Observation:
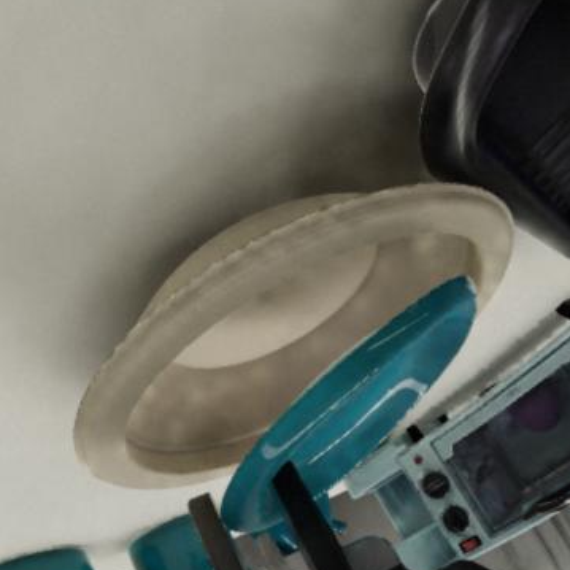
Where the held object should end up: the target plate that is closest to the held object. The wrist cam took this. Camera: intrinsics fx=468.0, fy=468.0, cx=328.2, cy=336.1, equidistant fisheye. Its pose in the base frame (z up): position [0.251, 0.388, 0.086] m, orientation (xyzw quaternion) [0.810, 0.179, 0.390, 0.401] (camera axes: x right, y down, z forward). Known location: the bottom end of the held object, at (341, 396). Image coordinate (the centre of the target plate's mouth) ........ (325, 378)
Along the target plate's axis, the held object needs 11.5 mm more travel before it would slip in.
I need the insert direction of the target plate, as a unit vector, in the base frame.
[0.00, 0.00, -1.00]

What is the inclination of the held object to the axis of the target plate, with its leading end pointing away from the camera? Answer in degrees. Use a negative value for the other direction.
1

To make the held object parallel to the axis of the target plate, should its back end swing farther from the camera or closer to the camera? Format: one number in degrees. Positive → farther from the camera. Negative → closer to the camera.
1

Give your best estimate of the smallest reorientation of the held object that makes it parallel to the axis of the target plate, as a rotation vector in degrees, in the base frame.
[11, -7, 0]

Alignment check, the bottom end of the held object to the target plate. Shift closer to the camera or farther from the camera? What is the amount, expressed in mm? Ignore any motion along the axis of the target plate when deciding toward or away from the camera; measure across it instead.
farther, 12.7 mm

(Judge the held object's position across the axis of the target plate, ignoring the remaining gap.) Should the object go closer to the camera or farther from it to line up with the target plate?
Farther

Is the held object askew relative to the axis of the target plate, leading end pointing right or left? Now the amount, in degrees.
left, 13°

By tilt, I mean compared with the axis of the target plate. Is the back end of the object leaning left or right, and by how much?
Right, 13°

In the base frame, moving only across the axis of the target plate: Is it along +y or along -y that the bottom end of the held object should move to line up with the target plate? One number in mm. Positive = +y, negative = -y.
-8.4
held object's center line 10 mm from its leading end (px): (364, 420)
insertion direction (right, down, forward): [-0.49, -0.79, 0.37]
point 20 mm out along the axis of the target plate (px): (356, 429)
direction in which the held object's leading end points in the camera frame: [-0.67, -0.64, 0.37]
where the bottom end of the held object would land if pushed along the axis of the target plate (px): (322, 365)
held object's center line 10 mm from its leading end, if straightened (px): (358, 425)
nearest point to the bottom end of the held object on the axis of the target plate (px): (343, 407)
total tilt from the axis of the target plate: 13°
